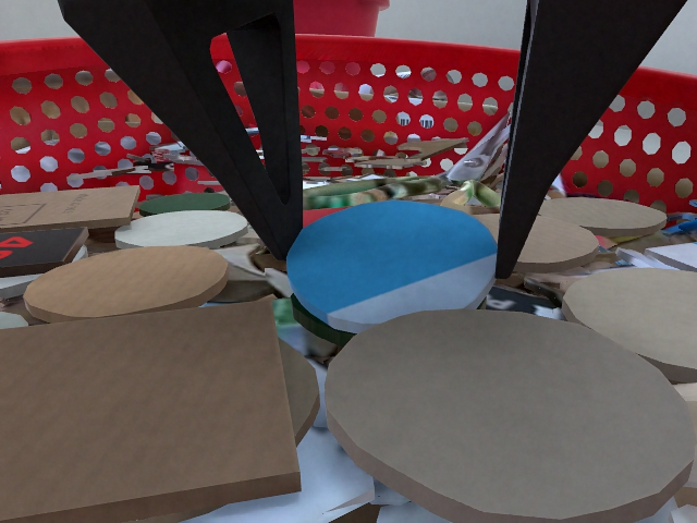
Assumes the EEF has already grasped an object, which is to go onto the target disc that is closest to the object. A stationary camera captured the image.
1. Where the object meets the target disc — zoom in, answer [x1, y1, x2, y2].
[220, 40, 580, 400]
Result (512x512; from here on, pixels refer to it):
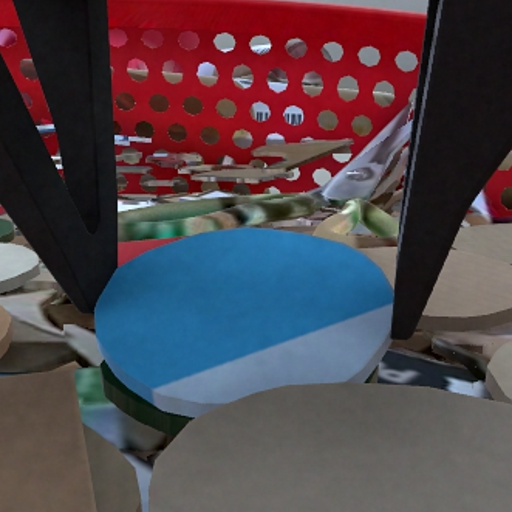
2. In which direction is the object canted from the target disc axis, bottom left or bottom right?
right
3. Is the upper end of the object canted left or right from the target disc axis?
left
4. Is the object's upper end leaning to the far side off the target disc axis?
no
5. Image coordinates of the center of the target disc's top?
(239, 357)
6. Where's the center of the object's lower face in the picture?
(241, 316)
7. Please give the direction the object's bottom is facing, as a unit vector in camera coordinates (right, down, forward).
[0.10, 0.80, 0.59]
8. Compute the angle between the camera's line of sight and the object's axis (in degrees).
53
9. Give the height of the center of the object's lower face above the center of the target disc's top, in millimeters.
8.1
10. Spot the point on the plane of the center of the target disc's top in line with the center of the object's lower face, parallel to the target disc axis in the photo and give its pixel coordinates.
(240, 355)
